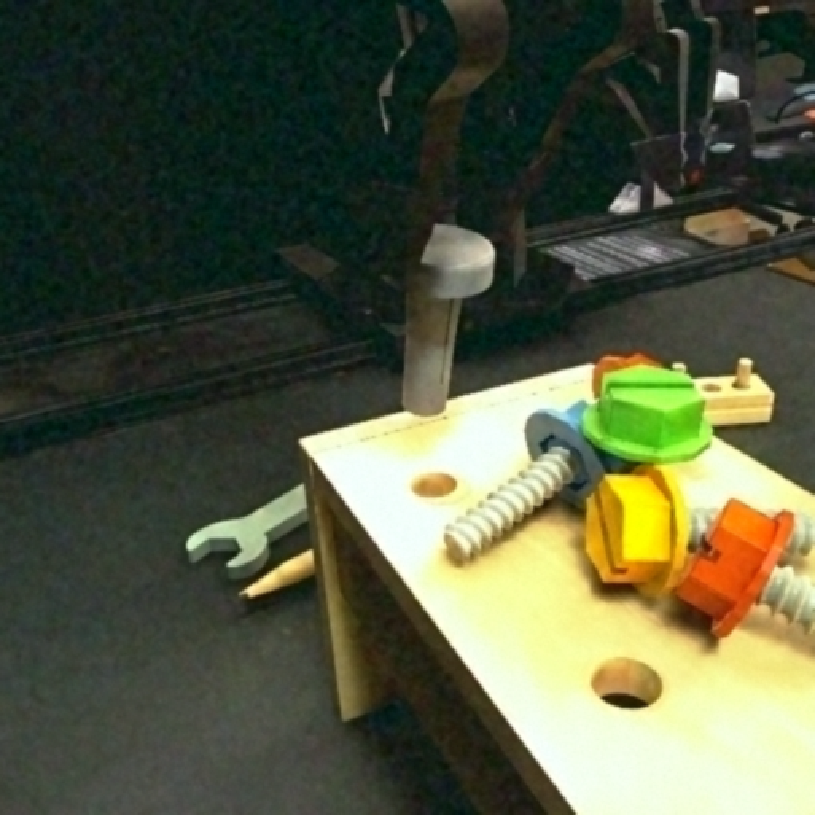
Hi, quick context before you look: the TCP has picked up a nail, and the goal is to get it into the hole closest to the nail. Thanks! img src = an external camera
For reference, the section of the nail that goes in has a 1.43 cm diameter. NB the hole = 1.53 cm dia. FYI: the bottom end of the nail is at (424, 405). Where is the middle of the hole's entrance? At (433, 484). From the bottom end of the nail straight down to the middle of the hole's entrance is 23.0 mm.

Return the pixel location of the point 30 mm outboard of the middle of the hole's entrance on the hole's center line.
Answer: (428, 400)
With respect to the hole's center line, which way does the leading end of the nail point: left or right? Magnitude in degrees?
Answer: Left, 7 degrees
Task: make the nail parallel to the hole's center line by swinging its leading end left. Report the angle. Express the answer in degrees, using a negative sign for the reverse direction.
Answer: -7
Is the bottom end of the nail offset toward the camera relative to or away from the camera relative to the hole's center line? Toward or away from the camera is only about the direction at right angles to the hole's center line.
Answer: Away
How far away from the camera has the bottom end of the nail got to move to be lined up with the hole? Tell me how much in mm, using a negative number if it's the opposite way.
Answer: -11.0
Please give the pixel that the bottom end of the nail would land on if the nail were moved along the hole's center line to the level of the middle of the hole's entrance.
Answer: (427, 467)
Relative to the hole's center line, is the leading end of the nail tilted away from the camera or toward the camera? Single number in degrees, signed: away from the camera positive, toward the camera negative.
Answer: +6
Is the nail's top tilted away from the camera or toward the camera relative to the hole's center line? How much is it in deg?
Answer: Toward, 6 degrees
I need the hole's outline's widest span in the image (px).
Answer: 48 px
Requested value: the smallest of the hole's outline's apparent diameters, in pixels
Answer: 25 px
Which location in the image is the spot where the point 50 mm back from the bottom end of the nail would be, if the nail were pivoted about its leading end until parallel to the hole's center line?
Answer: (415, 253)
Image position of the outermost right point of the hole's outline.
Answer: (457, 483)
